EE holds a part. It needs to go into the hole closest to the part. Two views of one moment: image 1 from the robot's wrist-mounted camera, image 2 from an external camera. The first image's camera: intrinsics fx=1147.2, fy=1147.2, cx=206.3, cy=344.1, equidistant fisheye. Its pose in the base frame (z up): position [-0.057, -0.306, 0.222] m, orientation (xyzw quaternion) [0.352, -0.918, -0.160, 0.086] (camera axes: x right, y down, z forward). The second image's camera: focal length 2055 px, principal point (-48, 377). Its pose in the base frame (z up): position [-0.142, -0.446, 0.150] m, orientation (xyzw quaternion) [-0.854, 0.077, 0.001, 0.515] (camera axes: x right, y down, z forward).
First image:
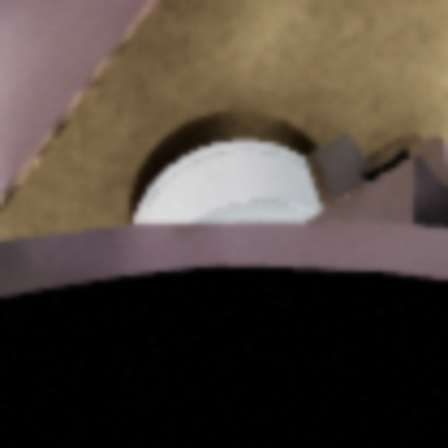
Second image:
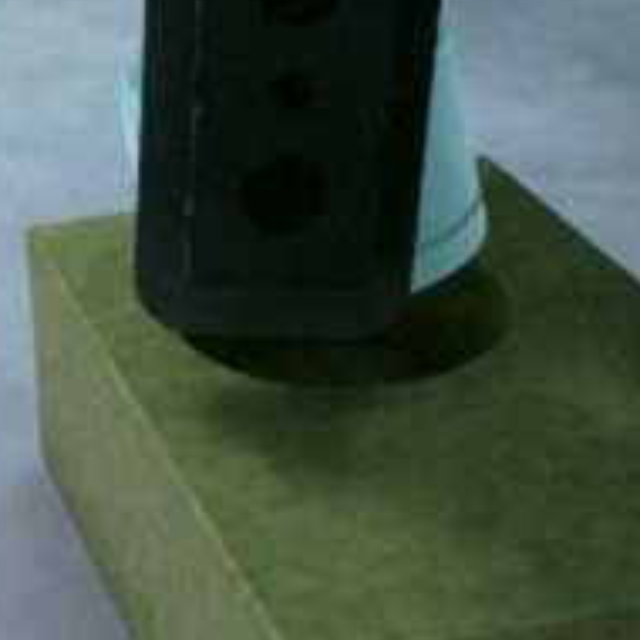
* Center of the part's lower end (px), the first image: (239, 241)
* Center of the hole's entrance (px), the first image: (236, 217)
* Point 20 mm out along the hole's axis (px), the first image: (247, 257)
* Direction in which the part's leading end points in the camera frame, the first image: [-0.09, -0.51, 0.86]
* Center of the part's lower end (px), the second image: (317, 253)
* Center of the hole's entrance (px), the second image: (339, 307)
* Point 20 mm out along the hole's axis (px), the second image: (341, 98)
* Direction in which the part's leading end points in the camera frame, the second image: [0.24, 0.89, 0.39]
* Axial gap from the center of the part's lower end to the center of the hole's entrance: 4.9 mm
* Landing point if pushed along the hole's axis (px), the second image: (317, 302)
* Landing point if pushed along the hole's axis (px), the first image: (237, 232)
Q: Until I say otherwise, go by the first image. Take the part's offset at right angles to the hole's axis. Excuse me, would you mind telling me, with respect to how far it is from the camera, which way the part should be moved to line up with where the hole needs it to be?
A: Nearer the camera
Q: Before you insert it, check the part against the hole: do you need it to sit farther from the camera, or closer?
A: Closer
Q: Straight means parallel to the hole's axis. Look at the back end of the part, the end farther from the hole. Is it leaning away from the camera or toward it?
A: Away
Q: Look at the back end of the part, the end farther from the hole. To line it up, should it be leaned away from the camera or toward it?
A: Toward it
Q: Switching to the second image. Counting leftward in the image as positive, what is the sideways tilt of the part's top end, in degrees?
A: 10°
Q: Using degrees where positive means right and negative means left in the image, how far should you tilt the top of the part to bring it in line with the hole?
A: 10°
